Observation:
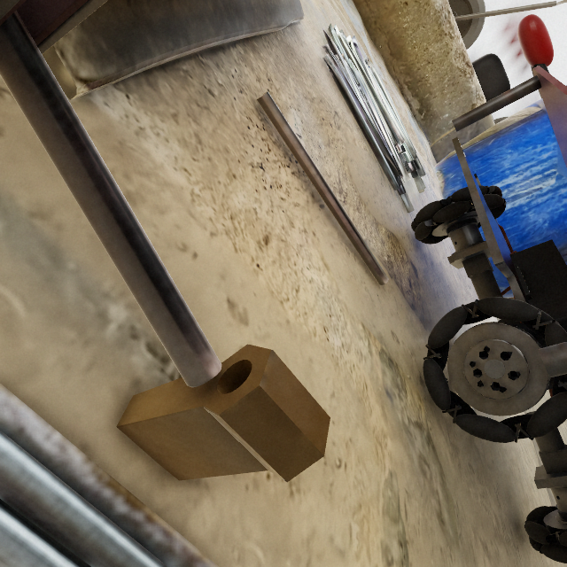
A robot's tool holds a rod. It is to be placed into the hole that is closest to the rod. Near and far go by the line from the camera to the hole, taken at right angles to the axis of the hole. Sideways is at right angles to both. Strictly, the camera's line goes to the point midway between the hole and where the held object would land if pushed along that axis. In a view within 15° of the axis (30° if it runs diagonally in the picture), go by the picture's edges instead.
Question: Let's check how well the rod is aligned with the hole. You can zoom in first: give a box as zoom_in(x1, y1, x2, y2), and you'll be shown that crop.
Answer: zoom_in(110, 230, 300, 420)
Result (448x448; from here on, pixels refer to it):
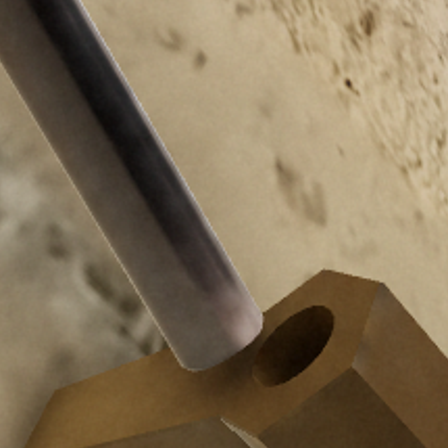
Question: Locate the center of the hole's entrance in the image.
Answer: (293, 345)
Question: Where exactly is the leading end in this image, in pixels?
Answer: (226, 346)
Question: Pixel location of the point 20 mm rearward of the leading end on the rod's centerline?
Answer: (150, 218)
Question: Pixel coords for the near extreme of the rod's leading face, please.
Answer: (236, 355)
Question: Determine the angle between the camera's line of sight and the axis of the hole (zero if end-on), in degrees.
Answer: 61
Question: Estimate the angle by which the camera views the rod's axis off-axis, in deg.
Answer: 75
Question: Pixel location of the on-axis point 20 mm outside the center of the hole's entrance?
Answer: (196, 241)
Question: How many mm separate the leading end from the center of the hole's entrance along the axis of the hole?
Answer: 3.4 mm
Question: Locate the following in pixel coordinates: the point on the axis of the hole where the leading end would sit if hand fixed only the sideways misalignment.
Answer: (277, 328)
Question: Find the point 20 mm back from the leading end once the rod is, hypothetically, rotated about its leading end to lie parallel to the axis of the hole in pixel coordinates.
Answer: (127, 245)
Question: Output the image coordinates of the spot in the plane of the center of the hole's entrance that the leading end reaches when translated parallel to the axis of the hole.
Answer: (242, 362)
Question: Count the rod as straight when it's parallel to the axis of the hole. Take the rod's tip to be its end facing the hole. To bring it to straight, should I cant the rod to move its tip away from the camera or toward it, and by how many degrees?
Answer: Tip away from the camera, 11°
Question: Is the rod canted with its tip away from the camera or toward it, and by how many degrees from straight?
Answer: Tip toward the camera, 11°
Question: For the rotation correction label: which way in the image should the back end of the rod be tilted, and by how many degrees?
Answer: Left, 13°
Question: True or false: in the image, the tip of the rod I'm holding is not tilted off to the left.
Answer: False
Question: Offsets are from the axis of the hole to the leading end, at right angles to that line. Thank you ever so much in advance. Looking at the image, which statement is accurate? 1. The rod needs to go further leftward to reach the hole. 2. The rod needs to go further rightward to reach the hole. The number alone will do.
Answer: 2
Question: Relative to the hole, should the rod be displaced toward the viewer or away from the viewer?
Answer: Toward the viewer
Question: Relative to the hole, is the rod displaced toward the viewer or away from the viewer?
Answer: Away from the viewer
